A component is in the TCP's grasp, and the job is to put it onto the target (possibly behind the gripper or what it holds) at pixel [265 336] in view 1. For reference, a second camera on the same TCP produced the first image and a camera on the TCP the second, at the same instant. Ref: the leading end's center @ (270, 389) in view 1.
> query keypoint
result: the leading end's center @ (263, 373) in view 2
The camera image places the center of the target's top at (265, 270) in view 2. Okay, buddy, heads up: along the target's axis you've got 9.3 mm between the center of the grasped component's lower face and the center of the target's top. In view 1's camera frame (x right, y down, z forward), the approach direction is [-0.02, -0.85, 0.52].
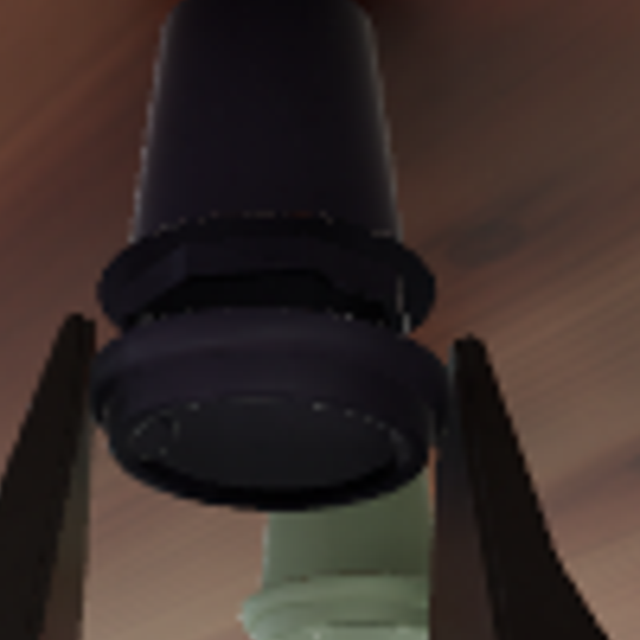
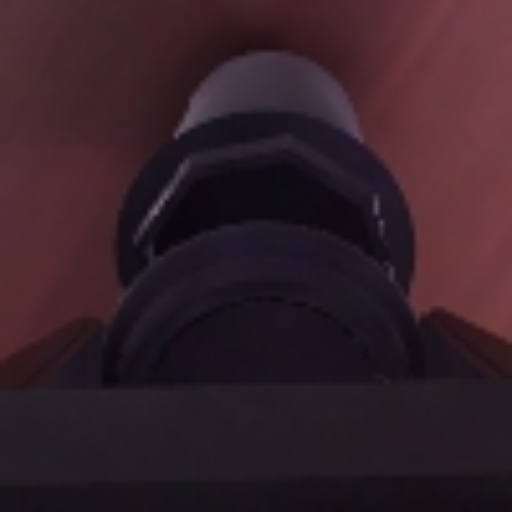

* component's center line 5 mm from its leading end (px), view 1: (268, 436)
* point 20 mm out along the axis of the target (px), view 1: (265, 517)
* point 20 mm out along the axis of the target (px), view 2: (261, 372)
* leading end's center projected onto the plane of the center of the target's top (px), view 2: (265, 326)
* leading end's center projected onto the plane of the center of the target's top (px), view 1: (270, 304)
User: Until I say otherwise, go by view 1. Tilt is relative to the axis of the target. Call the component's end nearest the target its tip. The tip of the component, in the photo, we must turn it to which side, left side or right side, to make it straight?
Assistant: left
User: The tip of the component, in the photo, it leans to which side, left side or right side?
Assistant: right
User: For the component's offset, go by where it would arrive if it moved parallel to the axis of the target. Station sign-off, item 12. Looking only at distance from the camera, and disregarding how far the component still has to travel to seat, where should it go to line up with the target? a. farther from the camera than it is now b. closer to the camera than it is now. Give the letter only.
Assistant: a
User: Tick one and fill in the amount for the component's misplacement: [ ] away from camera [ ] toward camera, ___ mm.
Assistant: Toward camera, 7.1 mm
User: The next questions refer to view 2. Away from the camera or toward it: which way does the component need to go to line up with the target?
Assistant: toward
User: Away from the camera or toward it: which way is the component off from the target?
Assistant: away
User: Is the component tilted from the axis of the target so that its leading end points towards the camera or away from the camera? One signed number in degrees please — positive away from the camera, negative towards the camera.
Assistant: 0
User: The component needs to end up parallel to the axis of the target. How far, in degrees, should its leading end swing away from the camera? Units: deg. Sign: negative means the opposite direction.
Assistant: 0
